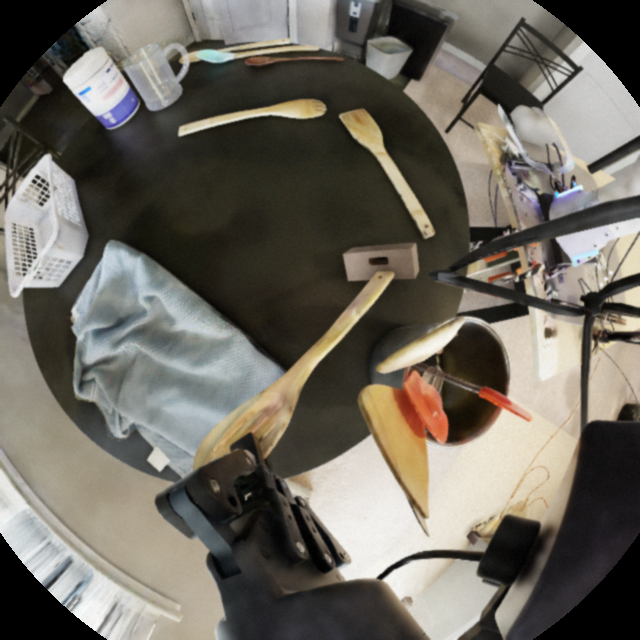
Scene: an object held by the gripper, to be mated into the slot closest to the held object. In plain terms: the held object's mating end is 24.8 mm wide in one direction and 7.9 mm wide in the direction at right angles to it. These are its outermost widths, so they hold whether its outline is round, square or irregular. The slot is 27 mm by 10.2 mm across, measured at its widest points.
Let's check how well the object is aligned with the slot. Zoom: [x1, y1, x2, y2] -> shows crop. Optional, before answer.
[340, 240, 440, 340]
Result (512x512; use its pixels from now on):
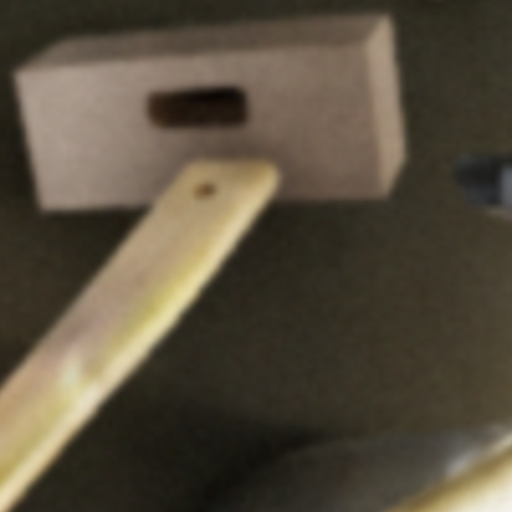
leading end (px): [237, 170]
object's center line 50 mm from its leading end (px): [147, 274]
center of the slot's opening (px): [196, 108]
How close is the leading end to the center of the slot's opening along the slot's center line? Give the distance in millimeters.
Hard to tell from this far: probably 0 to 24 mm. A closer look would settle it.
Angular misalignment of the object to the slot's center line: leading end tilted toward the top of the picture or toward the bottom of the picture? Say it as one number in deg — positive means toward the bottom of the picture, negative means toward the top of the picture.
-12
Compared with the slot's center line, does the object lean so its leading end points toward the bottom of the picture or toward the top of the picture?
up
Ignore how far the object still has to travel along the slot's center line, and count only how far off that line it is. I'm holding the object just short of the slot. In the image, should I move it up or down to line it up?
up
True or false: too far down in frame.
True
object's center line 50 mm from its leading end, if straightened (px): [178, 239]
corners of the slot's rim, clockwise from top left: [143, 92], [245, 85], [251, 124], [149, 130]
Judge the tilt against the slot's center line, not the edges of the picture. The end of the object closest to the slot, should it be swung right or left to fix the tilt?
It should be swung left.
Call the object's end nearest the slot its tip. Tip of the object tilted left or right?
Right
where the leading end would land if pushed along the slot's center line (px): [241, 166]
